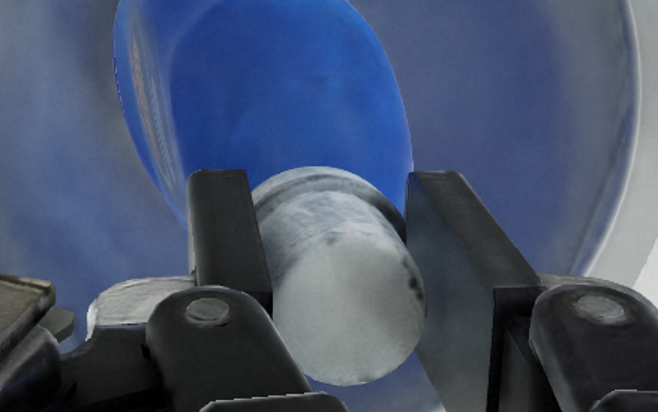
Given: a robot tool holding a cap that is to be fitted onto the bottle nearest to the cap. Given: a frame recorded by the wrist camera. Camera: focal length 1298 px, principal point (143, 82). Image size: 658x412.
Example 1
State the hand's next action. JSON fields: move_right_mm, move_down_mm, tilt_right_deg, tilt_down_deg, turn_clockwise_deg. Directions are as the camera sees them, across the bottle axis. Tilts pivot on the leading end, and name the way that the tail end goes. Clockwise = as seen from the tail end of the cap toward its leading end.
{"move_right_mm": 7.2, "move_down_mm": -0.6, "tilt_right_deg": 2, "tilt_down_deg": 3, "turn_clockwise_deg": 0}
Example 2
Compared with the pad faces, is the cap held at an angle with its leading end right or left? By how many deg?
left, 1°
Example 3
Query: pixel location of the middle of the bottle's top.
(320, 196)
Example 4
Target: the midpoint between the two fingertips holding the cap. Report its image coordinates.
(322, 239)
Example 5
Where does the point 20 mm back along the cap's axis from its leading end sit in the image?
(342, 299)
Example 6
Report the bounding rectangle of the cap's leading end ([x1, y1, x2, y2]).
[220, 165, 404, 345]
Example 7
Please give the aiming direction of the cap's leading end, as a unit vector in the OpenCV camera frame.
[-0.05, -0.13, 0.99]
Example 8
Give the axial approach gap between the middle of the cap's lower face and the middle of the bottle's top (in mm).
28 mm
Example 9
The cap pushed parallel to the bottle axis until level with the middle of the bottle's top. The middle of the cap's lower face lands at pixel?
(275, 201)
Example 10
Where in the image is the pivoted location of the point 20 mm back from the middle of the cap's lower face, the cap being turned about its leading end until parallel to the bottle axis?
(347, 307)
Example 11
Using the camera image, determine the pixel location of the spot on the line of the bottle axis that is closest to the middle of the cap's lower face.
(364, 250)
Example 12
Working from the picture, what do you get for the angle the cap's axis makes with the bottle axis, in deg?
3°
